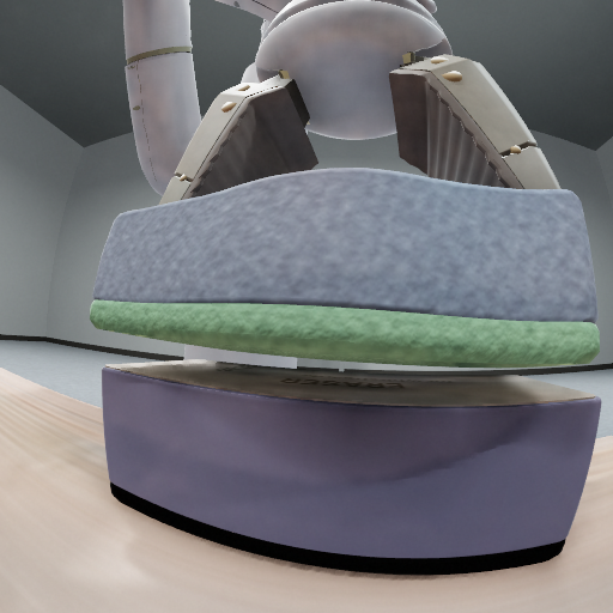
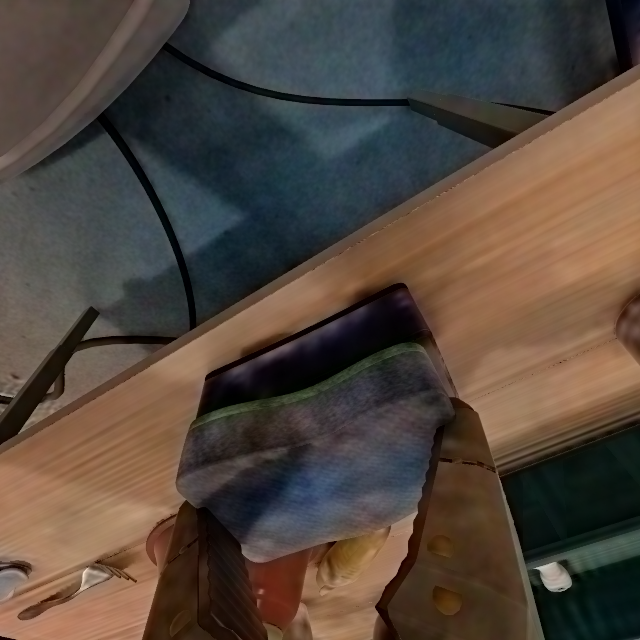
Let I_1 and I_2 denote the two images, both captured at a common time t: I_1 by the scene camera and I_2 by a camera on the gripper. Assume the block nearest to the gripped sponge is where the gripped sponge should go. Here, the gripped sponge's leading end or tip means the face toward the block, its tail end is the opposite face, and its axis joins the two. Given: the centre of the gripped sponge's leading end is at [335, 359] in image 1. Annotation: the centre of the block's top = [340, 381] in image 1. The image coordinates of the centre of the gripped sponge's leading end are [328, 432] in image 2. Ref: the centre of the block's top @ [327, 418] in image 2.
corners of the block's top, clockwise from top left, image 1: [95, 364], [201, 358], [516, 373], [612, 396]
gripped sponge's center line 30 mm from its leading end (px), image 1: [343, 252]
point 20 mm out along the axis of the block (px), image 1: [343, 308]
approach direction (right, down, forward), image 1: [-0.05, 0.99, -0.10]
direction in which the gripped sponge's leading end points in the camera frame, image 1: [-0.09, 0.98, -0.18]
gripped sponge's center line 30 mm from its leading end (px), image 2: [334, 487]
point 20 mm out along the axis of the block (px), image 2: [331, 453]
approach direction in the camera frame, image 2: [-0.09, -0.58, 0.81]
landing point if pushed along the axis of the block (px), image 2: [327, 422]
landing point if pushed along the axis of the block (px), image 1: [334, 382]
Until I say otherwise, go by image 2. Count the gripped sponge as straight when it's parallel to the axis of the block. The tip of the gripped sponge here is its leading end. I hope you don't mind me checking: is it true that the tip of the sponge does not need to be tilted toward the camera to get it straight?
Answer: No
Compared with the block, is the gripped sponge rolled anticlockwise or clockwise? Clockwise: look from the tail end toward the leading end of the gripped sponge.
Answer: clockwise
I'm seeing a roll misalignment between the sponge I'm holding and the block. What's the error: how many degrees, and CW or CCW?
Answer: 6° CW
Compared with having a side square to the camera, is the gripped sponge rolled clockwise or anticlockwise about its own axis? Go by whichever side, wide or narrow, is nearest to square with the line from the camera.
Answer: anticlockwise
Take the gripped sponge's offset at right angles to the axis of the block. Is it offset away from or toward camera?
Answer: Away
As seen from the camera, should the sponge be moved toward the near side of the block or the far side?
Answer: near
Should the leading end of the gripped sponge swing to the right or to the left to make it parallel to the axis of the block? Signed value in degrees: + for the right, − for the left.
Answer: -1
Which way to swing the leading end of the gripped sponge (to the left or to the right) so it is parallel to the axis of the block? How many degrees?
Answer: left, 1°
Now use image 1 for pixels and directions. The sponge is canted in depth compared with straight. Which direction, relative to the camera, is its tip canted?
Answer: Toward the camera
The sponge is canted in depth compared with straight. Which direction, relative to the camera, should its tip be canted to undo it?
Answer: Away from the camera
